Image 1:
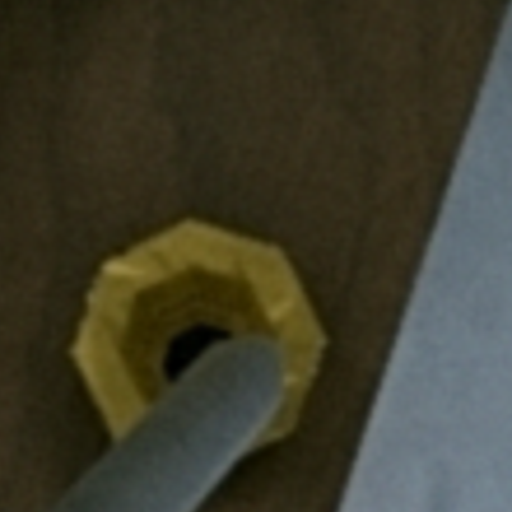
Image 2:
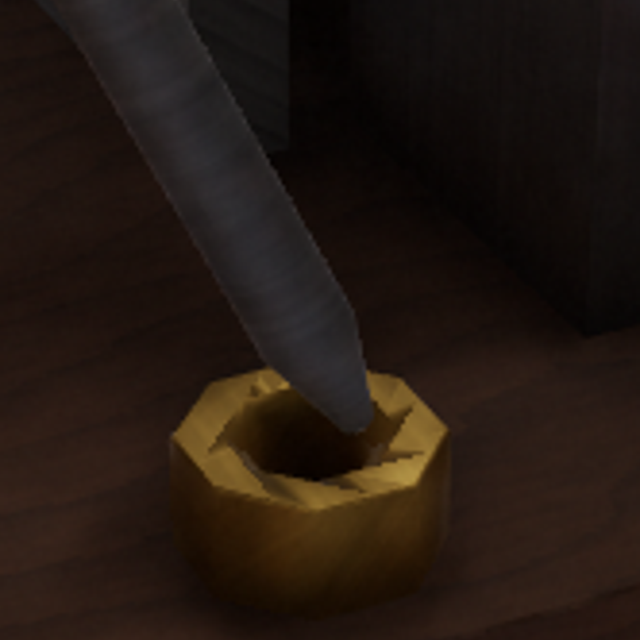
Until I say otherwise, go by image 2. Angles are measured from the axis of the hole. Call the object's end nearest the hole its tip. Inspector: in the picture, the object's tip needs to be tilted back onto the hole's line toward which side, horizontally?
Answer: Left

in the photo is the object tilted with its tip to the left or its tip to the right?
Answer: right

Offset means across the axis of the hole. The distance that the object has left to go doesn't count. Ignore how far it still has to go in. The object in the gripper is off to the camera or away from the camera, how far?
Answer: To the camera, 3.7 mm.

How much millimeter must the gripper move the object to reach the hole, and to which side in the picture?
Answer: 3.0 mm to the left

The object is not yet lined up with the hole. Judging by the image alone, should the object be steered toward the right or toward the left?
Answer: Toward the left
